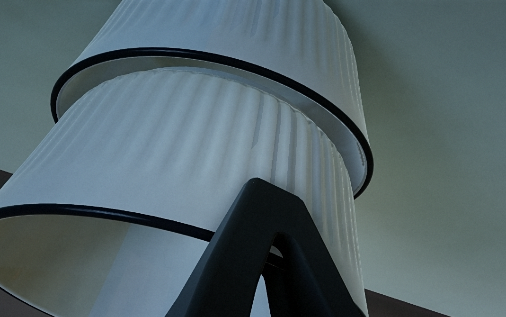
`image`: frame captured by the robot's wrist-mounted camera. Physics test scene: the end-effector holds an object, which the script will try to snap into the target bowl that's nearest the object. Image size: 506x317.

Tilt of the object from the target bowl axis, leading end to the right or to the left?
Right
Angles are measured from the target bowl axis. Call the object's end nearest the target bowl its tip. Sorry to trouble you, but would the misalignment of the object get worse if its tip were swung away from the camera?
Yes
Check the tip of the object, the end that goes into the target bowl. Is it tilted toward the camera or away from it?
Away from it
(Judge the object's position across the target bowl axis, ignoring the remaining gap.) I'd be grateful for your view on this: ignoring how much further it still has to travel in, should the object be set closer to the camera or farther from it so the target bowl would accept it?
farther
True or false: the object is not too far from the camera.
True
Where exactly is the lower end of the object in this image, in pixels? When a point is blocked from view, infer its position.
[218, 140]
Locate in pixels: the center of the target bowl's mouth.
[212, 154]
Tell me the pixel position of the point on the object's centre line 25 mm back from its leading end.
[198, 207]
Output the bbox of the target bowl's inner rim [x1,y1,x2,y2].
[58, 58, 365, 217]
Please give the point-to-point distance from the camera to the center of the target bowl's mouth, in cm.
22.1 cm
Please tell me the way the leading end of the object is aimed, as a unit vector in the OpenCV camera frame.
[0.18, -0.85, 0.49]
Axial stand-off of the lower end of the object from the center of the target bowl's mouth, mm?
3.4 mm
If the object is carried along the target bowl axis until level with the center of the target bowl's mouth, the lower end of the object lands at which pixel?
[220, 131]
